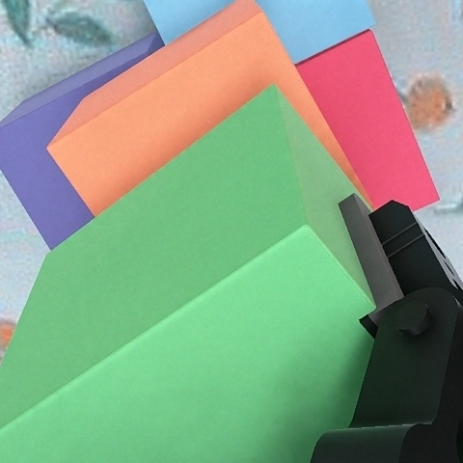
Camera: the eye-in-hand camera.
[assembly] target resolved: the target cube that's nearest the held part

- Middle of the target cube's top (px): (217, 186)
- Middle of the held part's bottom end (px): (241, 274)
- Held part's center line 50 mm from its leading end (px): (249, 405)
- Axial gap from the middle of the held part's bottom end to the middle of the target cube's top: 30 mm
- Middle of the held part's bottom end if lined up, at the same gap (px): (219, 224)
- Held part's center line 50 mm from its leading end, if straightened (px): (254, 384)
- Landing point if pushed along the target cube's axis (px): (237, 230)

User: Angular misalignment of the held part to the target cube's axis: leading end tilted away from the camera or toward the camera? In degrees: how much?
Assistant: Toward, 5.7°

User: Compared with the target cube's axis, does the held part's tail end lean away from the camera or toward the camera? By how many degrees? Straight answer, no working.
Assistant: Away, 5.7°

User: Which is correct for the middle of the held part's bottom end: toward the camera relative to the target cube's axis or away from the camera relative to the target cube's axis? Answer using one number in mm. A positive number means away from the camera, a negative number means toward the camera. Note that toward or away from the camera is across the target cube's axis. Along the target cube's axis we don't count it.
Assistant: 14

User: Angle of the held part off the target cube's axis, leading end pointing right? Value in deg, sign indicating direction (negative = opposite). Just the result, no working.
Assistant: 1.4

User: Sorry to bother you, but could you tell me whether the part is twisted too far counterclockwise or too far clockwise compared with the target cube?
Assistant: Counterclockwise

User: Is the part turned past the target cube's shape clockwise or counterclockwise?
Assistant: counterclockwise

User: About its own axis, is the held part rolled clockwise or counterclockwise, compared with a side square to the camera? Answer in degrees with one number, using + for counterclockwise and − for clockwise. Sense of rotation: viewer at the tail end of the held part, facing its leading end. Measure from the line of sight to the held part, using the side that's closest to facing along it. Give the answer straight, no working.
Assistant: 34.5
